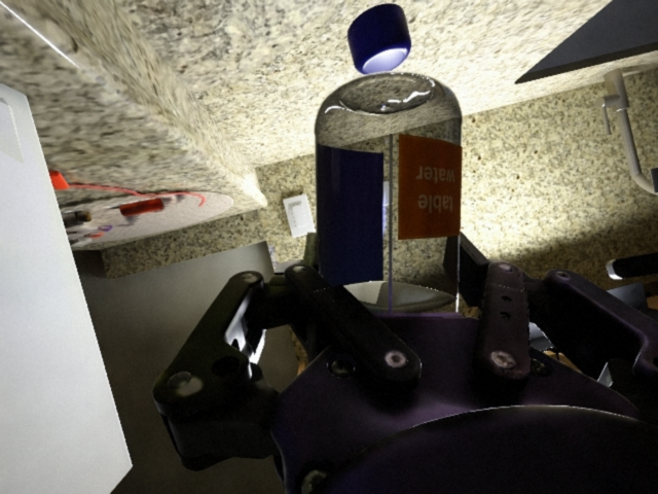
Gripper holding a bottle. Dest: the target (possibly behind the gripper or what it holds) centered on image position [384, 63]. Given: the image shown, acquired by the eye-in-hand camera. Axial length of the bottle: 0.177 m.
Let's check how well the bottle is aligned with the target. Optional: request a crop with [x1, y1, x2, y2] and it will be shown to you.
[190, 0, 580, 390]
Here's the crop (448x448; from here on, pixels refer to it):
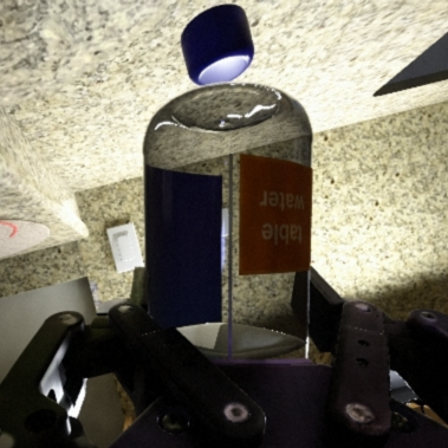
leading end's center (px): (224,109)
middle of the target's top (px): (223,72)
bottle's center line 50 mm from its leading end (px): (224,230)
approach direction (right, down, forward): [-0.25, -0.97, -0.02]
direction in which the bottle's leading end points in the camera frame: [-0.01, -1.00, -0.10]
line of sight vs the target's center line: 64.0°
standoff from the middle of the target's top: 22.2 mm
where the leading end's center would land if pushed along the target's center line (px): (211,57)

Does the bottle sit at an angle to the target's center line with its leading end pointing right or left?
right

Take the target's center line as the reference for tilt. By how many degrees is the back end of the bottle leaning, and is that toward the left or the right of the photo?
14.3°, toward the left.

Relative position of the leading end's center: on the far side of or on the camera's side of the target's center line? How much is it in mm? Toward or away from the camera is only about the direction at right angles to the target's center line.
camera's side, 15.7 mm

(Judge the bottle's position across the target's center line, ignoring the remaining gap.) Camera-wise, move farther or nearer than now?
Farther
